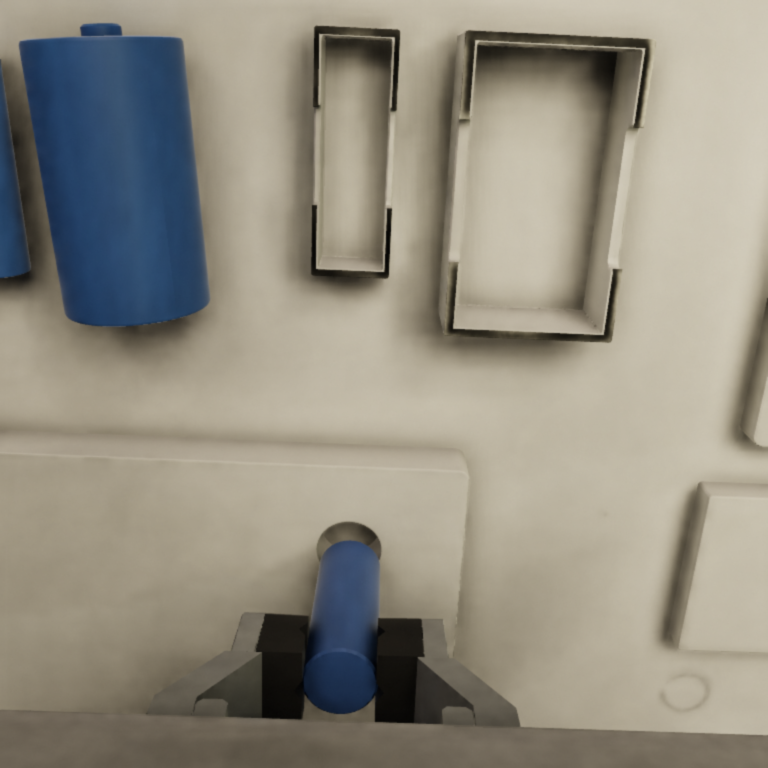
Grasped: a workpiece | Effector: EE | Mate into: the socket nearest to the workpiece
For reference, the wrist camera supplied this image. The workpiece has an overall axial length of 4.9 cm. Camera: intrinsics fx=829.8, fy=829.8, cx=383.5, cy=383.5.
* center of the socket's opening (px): (348,550)
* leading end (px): (349,567)
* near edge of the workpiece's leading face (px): (351,539)
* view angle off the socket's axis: 32°
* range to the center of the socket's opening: 22.6 cm
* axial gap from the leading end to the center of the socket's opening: 0.004 m
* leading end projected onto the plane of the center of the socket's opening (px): (350,559)
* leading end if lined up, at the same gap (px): (348,558)
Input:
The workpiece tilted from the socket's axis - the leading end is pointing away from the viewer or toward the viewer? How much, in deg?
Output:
5° away
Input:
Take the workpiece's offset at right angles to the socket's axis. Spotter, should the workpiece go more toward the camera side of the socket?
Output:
Yes
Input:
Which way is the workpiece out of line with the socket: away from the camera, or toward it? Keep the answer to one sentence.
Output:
It is out of line away from the camera.
